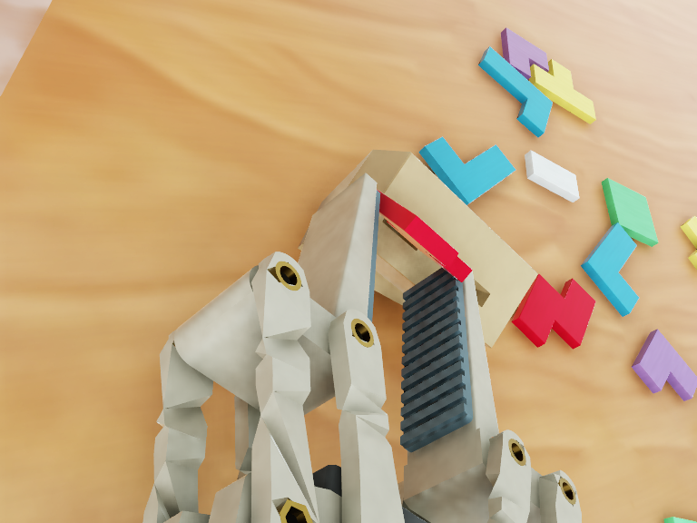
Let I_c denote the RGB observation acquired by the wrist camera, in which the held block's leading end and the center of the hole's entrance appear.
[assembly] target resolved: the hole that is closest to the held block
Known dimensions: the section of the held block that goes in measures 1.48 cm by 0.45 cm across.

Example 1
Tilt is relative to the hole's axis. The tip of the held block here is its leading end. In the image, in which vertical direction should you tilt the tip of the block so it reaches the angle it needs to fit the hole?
Down

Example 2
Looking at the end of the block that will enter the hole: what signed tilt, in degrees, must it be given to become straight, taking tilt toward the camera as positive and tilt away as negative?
10°
